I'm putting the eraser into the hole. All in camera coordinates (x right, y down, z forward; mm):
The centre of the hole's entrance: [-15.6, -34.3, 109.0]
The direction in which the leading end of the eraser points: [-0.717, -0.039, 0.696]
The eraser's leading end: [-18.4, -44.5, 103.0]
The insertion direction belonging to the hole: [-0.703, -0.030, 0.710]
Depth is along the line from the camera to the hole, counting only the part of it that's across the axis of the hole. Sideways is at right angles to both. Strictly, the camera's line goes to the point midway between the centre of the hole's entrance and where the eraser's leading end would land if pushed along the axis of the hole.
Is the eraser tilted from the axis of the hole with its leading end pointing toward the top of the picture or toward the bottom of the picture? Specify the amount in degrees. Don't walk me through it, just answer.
1° up

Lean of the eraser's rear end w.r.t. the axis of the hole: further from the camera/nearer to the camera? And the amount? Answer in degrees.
1° further

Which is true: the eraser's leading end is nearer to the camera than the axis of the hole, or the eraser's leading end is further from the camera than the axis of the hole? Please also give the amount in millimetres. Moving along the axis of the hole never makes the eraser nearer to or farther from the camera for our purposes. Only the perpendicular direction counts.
0.1 mm nearer

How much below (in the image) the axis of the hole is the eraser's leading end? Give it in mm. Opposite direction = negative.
-12.1
